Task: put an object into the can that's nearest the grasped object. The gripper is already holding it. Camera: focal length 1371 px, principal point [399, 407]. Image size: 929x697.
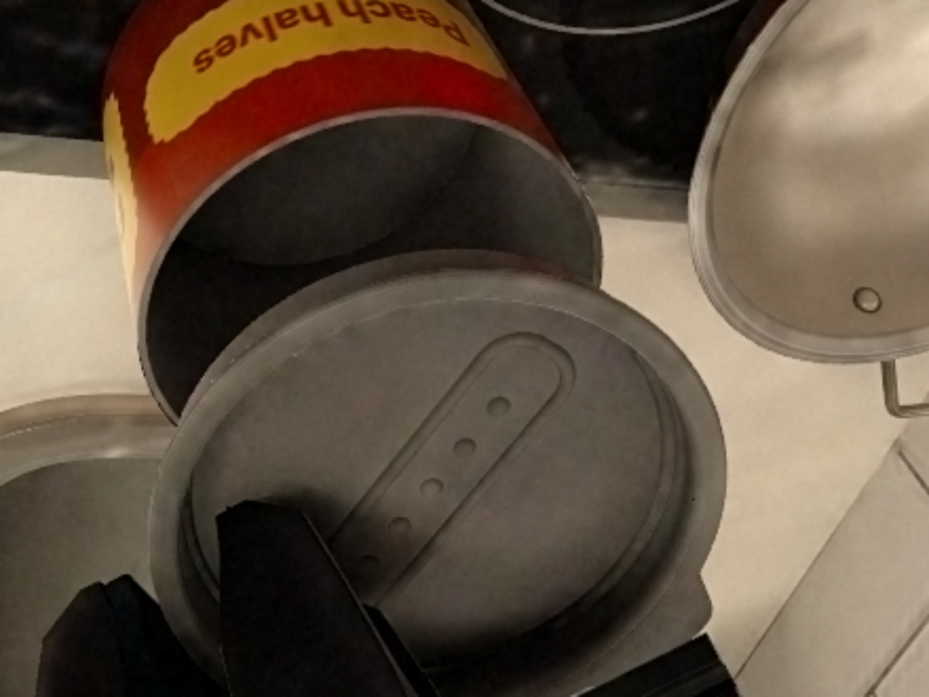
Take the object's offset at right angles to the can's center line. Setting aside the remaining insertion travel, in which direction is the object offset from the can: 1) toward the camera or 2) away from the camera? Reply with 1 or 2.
1

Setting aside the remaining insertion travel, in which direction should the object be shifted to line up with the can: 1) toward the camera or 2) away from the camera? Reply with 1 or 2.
2

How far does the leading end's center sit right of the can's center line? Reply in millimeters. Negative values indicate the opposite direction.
-1.1

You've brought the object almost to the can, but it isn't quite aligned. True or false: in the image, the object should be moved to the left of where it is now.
False

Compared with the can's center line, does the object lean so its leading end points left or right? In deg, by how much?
Right, 2 degrees

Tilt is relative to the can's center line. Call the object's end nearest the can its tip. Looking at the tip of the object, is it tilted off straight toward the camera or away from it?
Away

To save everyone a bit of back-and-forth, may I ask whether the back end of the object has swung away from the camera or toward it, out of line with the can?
Toward

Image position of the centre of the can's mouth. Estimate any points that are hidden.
[377, 315]

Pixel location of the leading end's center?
[429, 480]

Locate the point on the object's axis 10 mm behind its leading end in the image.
[445, 532]

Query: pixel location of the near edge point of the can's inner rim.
[310, 133]

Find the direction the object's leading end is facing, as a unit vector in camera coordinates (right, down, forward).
[-0.17, -0.55, 0.82]

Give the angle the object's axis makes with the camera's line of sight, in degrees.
38 degrees

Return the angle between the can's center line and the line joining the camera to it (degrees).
42 degrees

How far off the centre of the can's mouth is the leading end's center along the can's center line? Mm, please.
33.8 mm

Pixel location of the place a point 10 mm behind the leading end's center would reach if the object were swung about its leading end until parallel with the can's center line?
[452, 543]

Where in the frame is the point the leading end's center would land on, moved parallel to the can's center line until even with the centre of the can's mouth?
[363, 301]
